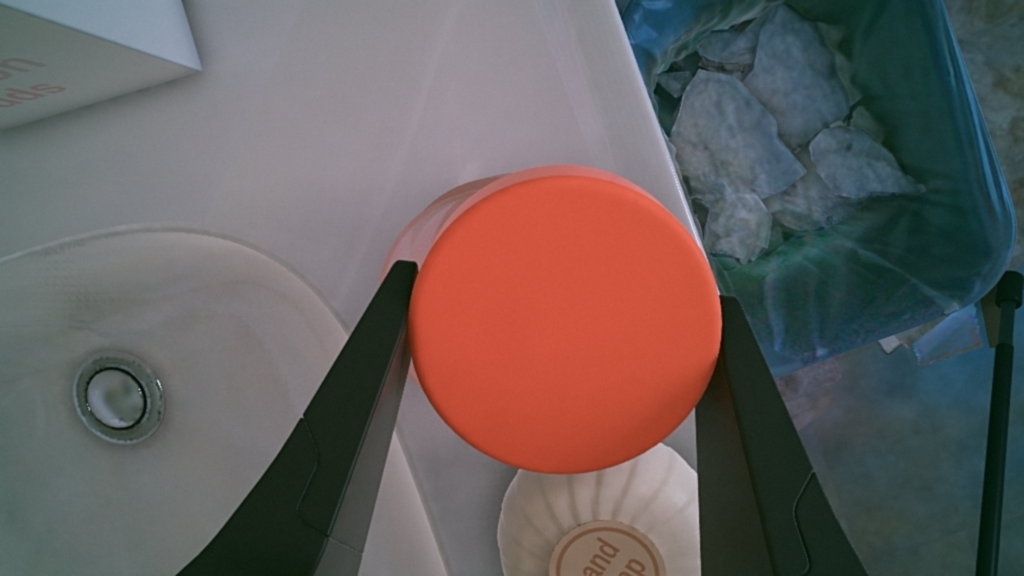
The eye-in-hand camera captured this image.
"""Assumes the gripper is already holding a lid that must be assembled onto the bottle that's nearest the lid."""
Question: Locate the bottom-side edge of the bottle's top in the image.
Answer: (489, 416)
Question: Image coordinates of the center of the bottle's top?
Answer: (489, 306)
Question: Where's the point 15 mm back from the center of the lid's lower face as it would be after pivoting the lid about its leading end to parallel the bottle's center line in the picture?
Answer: (554, 325)
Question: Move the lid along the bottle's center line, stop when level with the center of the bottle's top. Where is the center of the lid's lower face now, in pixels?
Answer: (561, 300)
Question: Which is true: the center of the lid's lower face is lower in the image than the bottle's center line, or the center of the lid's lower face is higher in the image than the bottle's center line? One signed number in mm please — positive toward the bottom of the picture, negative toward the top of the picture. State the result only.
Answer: -1.8
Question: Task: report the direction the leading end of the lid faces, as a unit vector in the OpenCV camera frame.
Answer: [0.02, -0.25, 0.97]
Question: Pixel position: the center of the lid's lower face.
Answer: (559, 307)
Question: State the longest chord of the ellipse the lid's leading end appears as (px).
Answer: 283 px
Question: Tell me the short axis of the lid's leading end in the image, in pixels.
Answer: 270 px
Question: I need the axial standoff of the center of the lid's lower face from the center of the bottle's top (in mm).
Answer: 6.5 mm
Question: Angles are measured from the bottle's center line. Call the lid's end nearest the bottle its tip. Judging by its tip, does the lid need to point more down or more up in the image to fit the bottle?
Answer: down
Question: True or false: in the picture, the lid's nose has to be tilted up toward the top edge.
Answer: False
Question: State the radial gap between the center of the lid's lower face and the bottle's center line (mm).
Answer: 15.4 mm
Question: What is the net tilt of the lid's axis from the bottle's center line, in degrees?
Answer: 7°
